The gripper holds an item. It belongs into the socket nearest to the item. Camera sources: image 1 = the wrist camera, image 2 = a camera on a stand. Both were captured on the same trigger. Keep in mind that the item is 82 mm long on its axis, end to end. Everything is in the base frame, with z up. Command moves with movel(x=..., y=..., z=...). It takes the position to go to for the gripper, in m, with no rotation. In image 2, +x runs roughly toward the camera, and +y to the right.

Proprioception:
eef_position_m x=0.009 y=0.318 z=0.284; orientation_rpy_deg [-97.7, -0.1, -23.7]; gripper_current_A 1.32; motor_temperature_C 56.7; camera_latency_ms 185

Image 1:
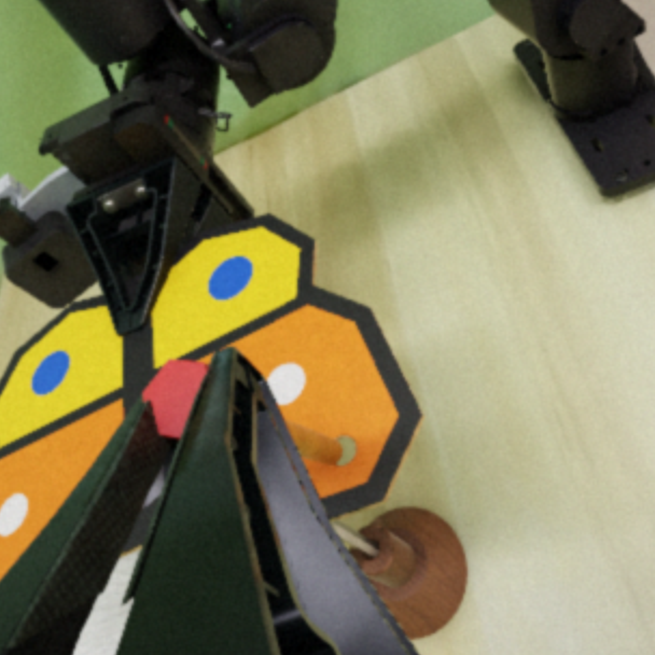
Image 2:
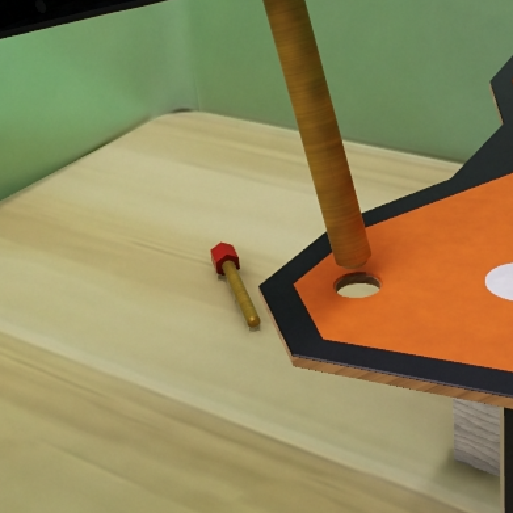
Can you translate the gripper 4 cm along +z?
movel(x=0.009, y=0.318, z=0.324)
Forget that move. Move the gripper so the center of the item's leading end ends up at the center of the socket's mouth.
movel(x=0.011, y=0.319, z=0.280)
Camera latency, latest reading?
185 ms
